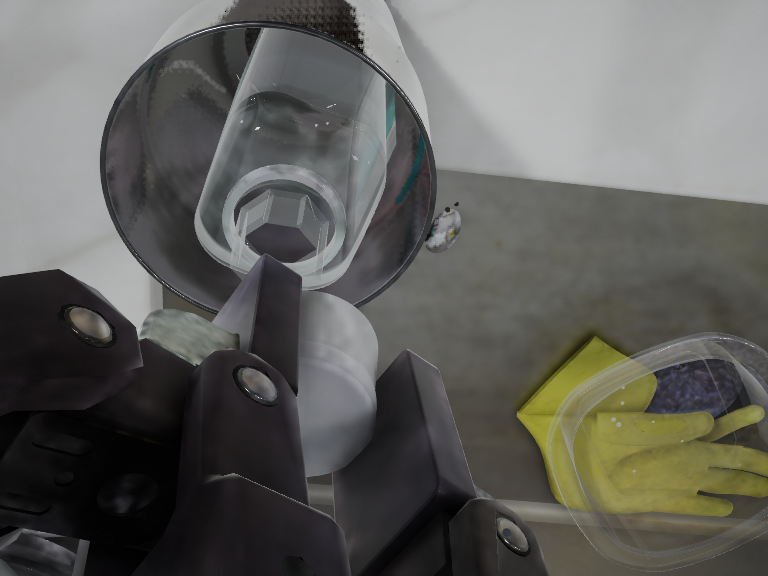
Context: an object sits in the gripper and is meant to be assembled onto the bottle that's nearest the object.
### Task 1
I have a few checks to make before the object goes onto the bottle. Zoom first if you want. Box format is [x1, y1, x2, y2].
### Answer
[80, 160, 430, 510]
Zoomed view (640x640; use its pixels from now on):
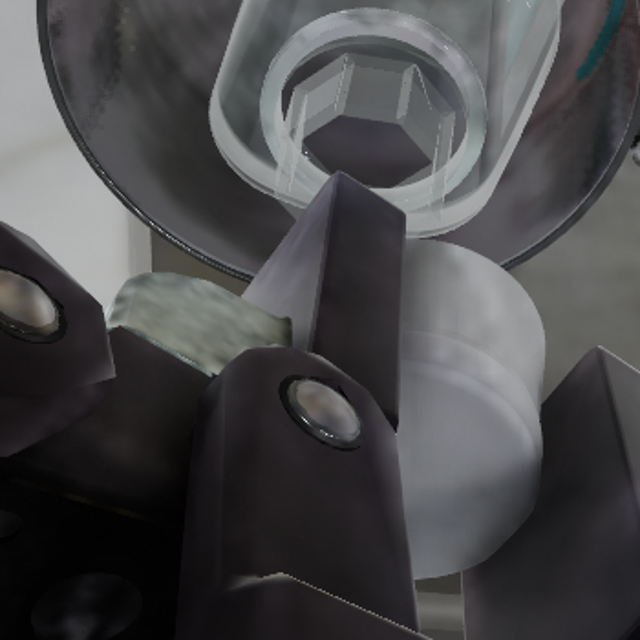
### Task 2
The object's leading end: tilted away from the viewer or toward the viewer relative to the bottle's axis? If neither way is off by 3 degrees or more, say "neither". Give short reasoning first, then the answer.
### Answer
If it were straight, the object would be seen about 37° from end-on
It's seen about 37° from end-on
Its rear end leans 37 - 37 = 0°
Final answer: neither
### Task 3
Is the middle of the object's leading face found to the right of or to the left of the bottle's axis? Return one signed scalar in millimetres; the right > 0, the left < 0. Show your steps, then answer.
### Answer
Leading end at [419, 342], bottle at [361, 180]
Gap along the axis ≈ 20.4 mm
Pushed straight on, it lands at [433, 222]
Its miss has a component of 77.4 px to the right
Scale that way ≈ 9.9 px/mm
Offset = 77.4 / 9.9 = 7.8 mm
Final answer: 7.8
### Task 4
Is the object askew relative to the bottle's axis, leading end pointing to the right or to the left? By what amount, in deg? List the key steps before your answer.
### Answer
Leading end at [419, 342]
10 mm back along its center line: [408, 411]
If it were straight, that would be at [411, 412]
The difference has a component of 2.9 px to the left
At about 11.64 px/mm, that's 2.9 / 11.64 = 0.2 mm
Its rear end leans asin(0.2 / 10) = 1° that way, so its leading end points to the right
Final answer: 1 degree right
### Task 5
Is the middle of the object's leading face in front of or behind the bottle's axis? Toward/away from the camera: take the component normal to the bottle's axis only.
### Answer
Behind
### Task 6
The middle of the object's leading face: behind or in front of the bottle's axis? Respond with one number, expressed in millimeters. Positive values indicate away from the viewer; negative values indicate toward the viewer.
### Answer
3.7
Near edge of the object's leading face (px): [437, 238]
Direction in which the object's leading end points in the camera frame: [0.02, -0.54, 0.84]
